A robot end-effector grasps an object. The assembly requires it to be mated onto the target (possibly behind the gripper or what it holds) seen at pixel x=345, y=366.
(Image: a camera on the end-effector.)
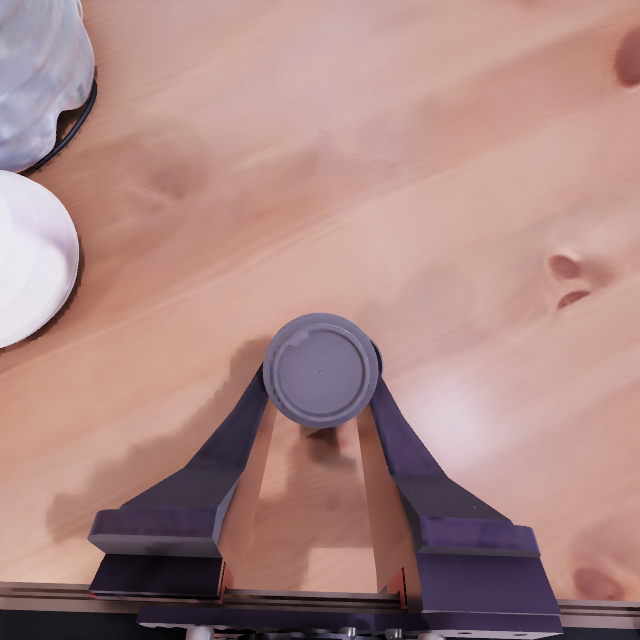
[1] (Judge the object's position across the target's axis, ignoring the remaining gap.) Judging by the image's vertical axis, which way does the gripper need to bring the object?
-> Up
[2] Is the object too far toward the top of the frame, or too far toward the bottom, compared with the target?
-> Too far toward the bottom
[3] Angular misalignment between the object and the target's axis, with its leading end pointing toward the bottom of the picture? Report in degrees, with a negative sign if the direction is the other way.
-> -13
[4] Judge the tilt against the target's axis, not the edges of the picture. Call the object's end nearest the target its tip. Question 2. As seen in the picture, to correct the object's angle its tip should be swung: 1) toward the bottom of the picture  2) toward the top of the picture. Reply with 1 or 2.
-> 1
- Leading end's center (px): (320, 369)
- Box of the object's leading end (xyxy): [263, 312, 377, 425]
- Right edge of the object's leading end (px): (377, 369)
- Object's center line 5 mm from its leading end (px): (321, 372)
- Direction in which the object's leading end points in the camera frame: [-0.03, -0.03, 1.00]
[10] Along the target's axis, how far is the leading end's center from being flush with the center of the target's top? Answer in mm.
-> Hard to tell when looking along the axis: probably 23 to 41 mm. A look from the side would help.
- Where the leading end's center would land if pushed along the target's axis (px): (320, 376)
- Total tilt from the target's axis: 13°
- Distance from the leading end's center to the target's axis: 11.2 mm
